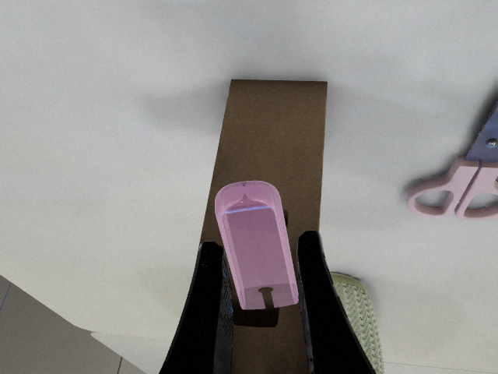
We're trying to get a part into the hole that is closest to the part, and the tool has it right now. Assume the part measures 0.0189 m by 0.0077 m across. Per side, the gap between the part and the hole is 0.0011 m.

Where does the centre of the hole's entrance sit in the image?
[246, 311]
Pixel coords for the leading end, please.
[268, 296]
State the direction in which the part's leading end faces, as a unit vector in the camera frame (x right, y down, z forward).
[0.10, 0.50, 0.86]
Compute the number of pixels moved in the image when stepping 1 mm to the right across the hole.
3.1
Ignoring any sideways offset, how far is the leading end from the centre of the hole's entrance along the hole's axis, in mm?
2.8 mm
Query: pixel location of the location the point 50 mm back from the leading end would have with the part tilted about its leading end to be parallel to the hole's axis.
[255, 225]
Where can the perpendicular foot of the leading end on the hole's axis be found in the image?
[245, 308]
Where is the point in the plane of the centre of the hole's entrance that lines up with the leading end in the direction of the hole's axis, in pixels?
[269, 299]
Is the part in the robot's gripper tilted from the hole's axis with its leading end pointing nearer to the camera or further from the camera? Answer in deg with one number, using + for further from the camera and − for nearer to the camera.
1.3
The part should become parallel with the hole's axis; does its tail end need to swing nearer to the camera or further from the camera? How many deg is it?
Further, 1.3 degrees
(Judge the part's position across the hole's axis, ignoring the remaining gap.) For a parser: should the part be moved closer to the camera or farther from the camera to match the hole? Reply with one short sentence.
It should be moved closer to the camera.
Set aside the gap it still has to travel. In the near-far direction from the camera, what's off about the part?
It's too far from the camera.
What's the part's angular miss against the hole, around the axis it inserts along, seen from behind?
11.6 degrees counterclockwise
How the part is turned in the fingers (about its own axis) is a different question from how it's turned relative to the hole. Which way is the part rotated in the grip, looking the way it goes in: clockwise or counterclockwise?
counterclockwise
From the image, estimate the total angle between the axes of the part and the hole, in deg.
1.4 degrees
